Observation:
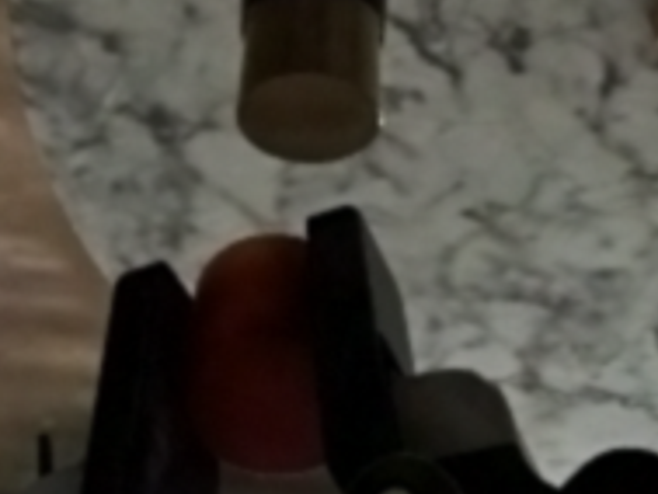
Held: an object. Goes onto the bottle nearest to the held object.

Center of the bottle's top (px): [308, 121]
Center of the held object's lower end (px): [278, 304]
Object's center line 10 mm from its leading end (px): [273, 354]
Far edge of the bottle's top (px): [305, 165]
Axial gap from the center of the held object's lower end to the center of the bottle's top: 17.8 mm
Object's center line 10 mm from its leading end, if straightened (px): [273, 371]
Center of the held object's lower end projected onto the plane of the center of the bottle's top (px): [284, 200]
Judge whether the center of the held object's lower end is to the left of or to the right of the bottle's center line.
Left
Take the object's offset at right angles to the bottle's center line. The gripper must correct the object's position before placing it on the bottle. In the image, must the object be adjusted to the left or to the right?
To the right
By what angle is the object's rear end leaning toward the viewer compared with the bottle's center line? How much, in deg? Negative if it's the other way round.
22
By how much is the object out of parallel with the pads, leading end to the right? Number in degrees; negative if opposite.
1
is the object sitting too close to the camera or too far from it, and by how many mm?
too far from the camera, 20.7 mm
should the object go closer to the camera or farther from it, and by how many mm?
closer to the camera, 20.7 mm
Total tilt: 22 deg
